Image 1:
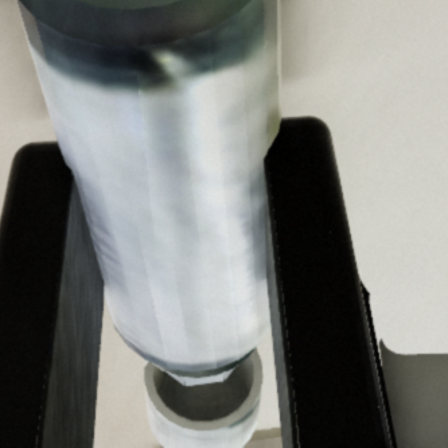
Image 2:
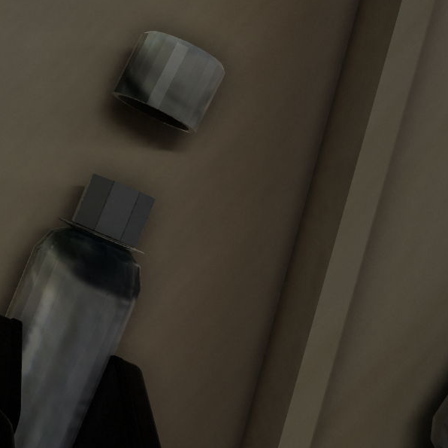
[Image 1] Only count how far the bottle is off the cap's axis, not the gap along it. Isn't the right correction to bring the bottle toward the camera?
No
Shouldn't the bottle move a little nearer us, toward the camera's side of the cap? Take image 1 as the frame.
No
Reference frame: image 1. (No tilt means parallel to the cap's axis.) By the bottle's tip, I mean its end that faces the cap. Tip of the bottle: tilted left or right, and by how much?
Right by 4°
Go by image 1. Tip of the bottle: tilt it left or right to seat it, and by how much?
Left by 4°
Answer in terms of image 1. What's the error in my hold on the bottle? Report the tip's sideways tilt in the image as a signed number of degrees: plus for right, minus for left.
4°
